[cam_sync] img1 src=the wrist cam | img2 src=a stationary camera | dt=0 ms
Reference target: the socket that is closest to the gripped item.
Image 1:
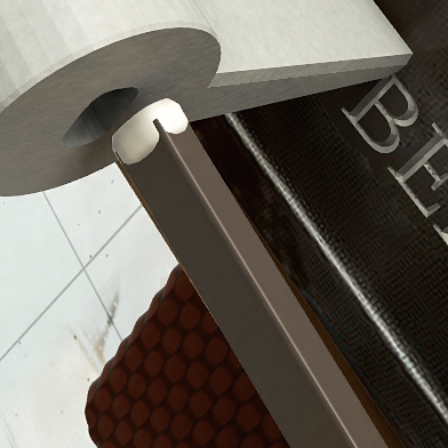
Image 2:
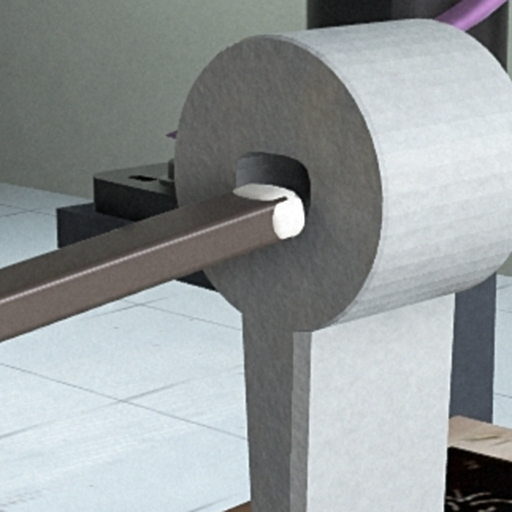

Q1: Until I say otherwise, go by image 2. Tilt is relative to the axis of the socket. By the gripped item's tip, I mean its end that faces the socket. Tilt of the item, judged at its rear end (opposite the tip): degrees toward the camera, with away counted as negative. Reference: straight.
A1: -9°

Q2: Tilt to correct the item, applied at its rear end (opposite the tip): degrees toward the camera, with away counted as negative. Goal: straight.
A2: 9°

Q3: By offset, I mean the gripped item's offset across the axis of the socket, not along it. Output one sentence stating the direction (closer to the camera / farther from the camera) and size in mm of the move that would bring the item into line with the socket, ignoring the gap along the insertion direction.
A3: Move it 4 mm farther from the camera.

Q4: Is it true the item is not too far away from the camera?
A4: Yes

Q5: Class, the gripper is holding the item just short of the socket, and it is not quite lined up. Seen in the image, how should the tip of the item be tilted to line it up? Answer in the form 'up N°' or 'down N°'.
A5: down 7°

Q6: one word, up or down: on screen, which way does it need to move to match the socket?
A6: up

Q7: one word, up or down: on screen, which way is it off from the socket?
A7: down
